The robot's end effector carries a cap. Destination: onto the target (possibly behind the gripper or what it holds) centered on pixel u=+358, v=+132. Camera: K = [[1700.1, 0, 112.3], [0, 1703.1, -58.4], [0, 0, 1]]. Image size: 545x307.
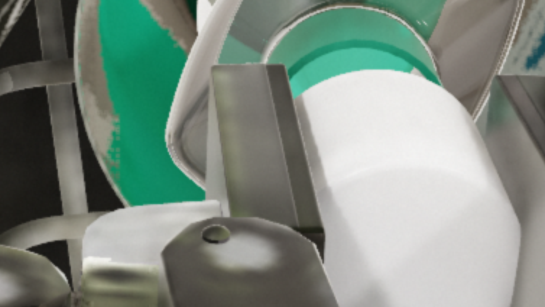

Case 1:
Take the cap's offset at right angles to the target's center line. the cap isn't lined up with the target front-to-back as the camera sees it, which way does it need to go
forward, toward the camera

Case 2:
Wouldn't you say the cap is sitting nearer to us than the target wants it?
No

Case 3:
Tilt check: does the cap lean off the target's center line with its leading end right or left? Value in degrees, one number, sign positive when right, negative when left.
-3.2

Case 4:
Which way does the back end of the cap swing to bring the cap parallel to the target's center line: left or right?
left

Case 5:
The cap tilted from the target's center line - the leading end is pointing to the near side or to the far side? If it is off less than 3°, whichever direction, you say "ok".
near side

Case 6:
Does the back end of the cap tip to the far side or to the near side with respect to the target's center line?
far side
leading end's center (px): (369, 172)
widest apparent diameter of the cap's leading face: 233 px
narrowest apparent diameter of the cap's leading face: 200 px
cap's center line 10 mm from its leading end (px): (386, 225)
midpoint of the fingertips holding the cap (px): (373, 176)
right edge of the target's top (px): (453, 114)
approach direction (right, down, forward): [0.08, -0.17, 0.98]
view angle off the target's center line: 16.6°
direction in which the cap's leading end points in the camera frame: [-0.02, -0.38, 0.93]
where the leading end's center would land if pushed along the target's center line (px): (363, 146)
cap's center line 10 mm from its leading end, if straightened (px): (376, 204)
